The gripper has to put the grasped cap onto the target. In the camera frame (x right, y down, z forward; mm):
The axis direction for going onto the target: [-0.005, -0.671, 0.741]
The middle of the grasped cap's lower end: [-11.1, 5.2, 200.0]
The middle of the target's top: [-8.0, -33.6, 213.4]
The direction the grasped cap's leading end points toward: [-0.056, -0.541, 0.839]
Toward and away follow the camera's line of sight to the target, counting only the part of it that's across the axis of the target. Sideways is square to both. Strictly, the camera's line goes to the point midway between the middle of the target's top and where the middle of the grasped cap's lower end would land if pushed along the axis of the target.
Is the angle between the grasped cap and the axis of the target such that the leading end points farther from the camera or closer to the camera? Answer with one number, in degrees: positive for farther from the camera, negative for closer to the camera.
10
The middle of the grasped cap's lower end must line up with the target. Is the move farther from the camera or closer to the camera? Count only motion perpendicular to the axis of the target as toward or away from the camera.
closer
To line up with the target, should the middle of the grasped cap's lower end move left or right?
right
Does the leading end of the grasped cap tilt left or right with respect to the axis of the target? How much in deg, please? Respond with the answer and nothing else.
left, 2°
